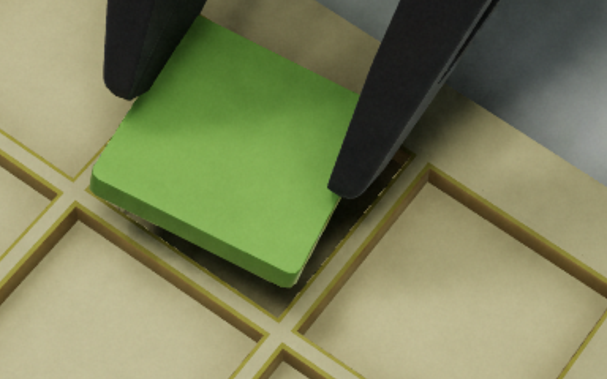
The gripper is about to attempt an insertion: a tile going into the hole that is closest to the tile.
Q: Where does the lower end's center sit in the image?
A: (237, 156)

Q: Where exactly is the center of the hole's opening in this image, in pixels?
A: (253, 172)

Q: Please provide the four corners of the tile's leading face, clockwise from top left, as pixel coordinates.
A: (187, 28), (380, 124), (290, 293), (84, 191)

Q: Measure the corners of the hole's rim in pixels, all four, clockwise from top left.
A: (230, 37), (410, 155), (278, 317), (90, 189)

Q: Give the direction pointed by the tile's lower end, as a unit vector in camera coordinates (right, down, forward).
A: [-0.26, 0.47, 0.84]

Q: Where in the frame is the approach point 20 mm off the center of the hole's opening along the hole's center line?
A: (251, 84)

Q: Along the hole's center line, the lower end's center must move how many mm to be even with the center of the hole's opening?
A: 6 mm

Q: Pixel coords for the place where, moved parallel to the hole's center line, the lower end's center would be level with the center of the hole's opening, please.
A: (238, 181)

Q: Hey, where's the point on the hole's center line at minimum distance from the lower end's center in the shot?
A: (252, 146)

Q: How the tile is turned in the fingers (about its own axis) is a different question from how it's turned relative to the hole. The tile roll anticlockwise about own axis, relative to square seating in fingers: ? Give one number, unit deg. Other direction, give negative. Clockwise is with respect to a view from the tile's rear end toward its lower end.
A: 1

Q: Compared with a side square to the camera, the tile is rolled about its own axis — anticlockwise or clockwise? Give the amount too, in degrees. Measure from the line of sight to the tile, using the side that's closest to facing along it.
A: clockwise, 11°

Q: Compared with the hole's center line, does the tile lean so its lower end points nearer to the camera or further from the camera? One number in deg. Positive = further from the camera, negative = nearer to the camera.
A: -1

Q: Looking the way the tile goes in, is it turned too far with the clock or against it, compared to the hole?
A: Against it

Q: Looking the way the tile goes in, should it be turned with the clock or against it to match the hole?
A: With it

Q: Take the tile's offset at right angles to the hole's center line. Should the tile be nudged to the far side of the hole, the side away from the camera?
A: Yes

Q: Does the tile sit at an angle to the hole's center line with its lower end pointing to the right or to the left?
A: left
